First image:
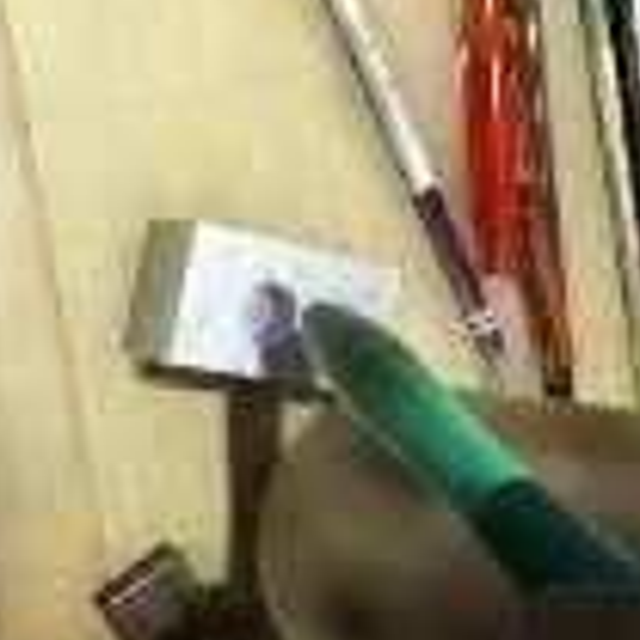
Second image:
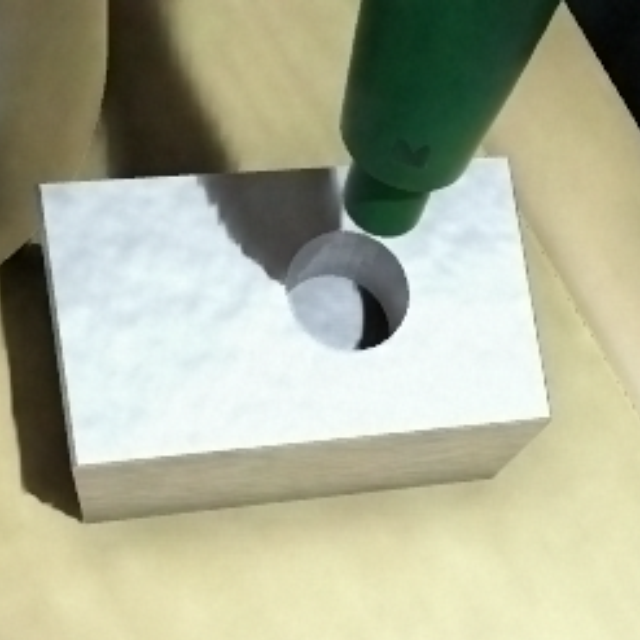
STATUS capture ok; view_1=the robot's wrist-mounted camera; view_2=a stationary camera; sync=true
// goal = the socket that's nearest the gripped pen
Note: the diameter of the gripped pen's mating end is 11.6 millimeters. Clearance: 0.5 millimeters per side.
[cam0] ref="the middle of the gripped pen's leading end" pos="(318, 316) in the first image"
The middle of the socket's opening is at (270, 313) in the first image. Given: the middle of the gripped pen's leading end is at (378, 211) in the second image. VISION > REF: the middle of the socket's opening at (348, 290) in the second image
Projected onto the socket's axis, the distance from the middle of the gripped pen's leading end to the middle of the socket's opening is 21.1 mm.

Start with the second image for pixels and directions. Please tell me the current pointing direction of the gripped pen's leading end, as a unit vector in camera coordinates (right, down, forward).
[-0.29, 0.39, 0.87]
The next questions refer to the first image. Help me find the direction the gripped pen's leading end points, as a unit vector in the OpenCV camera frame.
[-0.37, -0.21, 0.91]
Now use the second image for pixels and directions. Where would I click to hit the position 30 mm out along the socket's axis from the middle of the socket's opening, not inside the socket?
(396, 163)
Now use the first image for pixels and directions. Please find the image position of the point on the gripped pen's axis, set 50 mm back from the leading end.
(409, 409)
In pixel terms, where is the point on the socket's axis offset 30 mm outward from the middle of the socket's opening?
(339, 320)
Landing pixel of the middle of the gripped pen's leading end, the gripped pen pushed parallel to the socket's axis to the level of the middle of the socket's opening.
(270, 311)
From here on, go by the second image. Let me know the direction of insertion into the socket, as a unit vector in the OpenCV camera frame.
[-0.22, 0.12, 0.97]
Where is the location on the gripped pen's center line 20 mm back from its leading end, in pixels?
(441, 41)
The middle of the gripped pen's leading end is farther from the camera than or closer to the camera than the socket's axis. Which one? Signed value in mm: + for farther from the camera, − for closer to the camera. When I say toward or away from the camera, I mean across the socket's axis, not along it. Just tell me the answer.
-0.4
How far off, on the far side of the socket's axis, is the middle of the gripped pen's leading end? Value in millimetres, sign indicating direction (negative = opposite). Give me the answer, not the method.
-0.4
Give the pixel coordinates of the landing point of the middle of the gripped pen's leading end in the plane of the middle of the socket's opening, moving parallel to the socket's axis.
(347, 294)
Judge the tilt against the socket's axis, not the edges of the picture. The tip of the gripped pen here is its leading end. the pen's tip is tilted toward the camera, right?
yes
